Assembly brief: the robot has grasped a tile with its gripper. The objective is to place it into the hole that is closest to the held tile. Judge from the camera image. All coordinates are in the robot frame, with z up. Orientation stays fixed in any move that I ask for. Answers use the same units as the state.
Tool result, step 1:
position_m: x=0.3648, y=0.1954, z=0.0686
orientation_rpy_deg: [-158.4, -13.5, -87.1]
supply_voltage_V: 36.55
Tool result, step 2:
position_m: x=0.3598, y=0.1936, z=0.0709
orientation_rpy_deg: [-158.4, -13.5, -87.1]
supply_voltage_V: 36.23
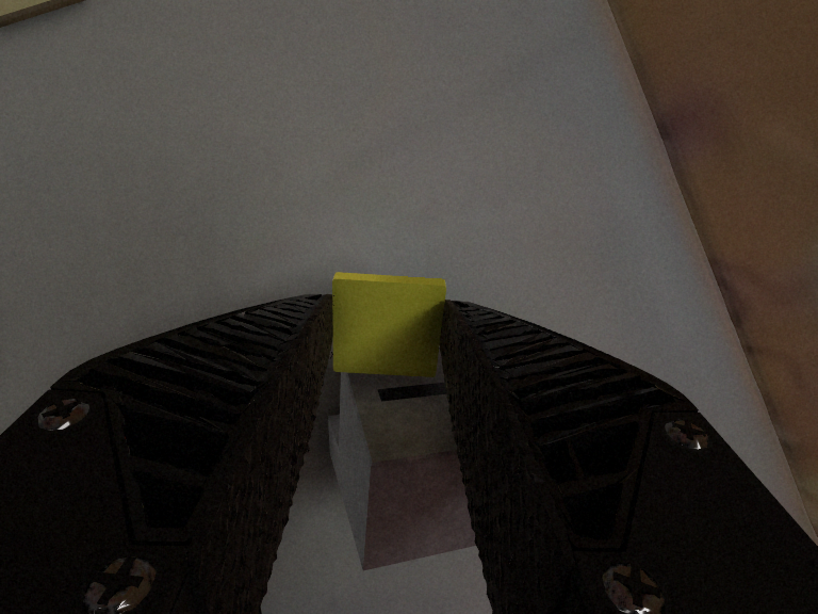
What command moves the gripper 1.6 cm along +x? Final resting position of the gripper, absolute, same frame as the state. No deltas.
x=0.3758, y=0.1936, z=0.0709
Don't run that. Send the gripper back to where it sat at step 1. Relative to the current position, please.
x=0.0050, y=0.0018, z=-0.0023
